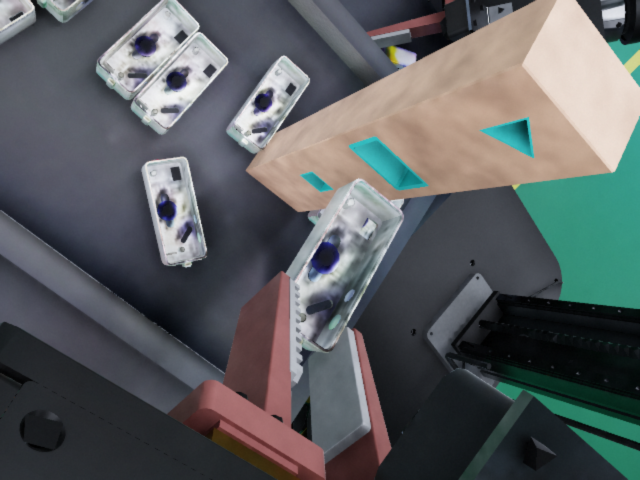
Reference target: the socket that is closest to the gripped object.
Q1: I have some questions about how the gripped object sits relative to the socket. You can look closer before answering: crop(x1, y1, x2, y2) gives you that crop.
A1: crop(130, 60, 520, 450)
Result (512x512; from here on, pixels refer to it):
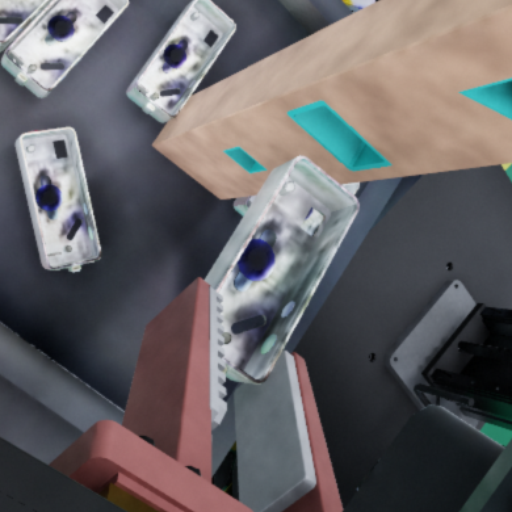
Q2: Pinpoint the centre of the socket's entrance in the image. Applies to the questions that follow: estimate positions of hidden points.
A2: (337, 138)
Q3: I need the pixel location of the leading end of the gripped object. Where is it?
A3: (320, 180)
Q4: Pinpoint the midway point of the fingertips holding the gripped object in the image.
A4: (226, 345)
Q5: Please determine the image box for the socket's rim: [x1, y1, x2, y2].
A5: [291, 105, 385, 167]
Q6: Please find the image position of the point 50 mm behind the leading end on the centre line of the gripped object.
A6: (229, 336)
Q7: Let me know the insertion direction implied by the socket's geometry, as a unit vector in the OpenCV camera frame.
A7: [0.50, -0.82, 0.26]
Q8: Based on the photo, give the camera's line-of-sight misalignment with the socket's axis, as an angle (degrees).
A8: 64°
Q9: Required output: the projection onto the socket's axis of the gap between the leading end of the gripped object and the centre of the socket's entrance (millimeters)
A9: 20.2 mm
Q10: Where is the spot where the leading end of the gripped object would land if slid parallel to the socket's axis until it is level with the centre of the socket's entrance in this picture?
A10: (354, 122)
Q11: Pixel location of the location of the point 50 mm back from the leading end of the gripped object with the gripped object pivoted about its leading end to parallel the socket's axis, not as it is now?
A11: (226, 338)
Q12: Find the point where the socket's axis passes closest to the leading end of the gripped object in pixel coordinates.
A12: (305, 192)
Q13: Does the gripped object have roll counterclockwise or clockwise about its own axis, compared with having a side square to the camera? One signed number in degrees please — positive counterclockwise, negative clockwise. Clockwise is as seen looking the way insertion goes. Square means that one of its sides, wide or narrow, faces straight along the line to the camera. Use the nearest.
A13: -19
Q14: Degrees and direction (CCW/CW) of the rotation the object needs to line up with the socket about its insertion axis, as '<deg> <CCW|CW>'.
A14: 7 CW
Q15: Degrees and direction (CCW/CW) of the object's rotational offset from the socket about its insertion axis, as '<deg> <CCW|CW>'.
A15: 7 CCW
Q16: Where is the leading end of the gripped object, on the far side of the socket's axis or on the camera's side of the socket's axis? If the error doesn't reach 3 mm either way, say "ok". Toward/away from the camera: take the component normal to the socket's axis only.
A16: Camera's side
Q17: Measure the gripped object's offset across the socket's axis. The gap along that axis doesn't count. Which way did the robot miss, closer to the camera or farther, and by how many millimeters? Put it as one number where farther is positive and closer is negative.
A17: -14.1 mm
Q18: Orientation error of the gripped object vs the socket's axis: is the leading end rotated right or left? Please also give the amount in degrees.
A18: 0°
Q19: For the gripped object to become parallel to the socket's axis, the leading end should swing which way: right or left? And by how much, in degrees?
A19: 0°
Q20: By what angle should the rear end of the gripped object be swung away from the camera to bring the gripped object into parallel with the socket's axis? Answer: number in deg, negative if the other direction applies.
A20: 5
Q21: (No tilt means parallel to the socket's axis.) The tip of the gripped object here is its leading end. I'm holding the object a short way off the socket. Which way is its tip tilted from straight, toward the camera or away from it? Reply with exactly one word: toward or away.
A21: away
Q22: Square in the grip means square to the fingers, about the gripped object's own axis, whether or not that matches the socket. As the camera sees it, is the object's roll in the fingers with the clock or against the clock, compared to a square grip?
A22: against the clock
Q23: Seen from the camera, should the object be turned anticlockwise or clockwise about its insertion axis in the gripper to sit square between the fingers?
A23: Clockwise
